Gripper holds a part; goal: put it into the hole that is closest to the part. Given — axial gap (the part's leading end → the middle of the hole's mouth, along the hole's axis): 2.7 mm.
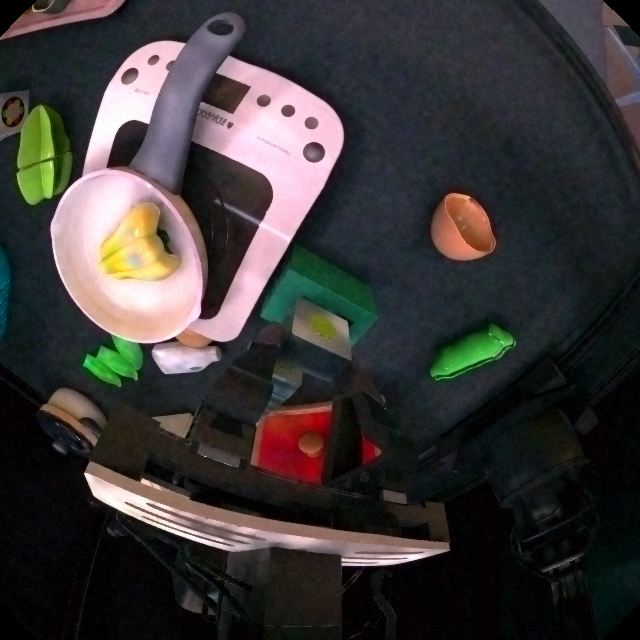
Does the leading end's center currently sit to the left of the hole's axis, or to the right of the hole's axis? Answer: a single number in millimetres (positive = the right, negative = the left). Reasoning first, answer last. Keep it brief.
Leading end at x=314, y=320, hole at x=320, y=321
Gap along the axis ≈ 2.7 mm
Pushed straight in, it lands at x=314, y=317
Its miss has a component of 6.0 px to the left
Scale that way ≈ 1.52 px/mm
Offset = 6.0 / 1.52 = 3.9 mm
=> -3.9
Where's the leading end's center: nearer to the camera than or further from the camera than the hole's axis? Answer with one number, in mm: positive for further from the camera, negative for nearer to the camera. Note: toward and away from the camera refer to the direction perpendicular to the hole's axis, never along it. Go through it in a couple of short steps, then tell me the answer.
Leading end at x=314, y=320, hole at x=320, y=321
Gap along the axis ≈ 2.7 mm
Pushed straight in, it lands at x=314, y=317
Its miss has a component of 3.2 px nearer to the camera
Scale that way ≈ 1.23 px/mm
Offset = 3.2 / 1.23 = 2.6 mm
=> -2.6
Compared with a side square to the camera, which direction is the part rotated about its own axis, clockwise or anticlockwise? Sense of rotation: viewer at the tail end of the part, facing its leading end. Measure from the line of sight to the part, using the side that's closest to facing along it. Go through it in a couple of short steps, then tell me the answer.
Across its leading end, its midline runs from x=288, y=307 to x=338, y=332
Square to the camera, that would run from x=285, y=319 to x=343, y=321
So it's rolled about 29° clockwise
=> Clockwise
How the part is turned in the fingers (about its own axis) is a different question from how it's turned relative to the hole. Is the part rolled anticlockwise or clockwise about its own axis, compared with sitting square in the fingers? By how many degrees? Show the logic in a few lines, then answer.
Across its leading end, its midline runs from x=288, y=307 to x=338, y=332
Square in the fingers, that would run from x=289, y=307 to x=338, y=332
So it's rolled about 2° anticlockwise
=> 2° anticlockwise
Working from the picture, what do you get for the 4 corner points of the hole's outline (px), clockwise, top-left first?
x=303, y=295, x=354, y=322, x=335, y=344, x=286, y=320
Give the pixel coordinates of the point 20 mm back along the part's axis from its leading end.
x=313, y=340
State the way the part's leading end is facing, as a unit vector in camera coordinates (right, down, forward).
[0.01, -0.59, 0.81]
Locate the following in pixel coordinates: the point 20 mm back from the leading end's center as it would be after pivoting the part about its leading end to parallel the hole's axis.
x=313, y=340
